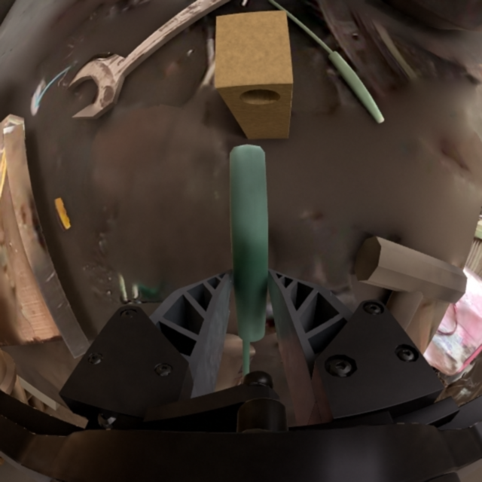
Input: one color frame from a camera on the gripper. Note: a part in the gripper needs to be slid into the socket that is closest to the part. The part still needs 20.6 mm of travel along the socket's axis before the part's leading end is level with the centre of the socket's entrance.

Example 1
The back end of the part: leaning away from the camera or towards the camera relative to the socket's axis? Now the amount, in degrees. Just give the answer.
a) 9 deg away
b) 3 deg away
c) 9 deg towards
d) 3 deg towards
a
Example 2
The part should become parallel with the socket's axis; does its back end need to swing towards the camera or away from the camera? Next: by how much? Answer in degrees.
9 deg towards
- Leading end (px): (246, 144)
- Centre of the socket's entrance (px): (259, 97)
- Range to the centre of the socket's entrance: 10.8 cm
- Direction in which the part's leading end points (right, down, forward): [-0.03, -0.94, -0.33]
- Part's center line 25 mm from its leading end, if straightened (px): (247, 206)
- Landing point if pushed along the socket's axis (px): (246, 97)
